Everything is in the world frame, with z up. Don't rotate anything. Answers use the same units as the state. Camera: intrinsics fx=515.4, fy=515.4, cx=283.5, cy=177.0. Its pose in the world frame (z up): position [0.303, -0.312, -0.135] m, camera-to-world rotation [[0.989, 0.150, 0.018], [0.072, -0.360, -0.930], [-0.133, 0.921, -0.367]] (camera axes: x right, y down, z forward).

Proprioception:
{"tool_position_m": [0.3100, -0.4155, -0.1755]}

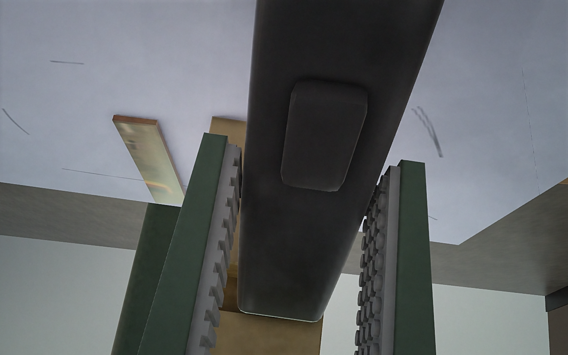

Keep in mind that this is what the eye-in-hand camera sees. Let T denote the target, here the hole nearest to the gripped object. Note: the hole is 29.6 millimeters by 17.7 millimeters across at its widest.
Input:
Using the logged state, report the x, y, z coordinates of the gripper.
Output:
[0.3100, -0.4155, -0.1755]
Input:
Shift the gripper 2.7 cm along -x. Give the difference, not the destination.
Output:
[-0.0270, 0.0000, 0.0000]
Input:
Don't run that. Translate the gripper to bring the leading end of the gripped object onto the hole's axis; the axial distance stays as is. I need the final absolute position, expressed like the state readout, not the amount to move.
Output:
[0.2979, -0.4155, -0.1771]
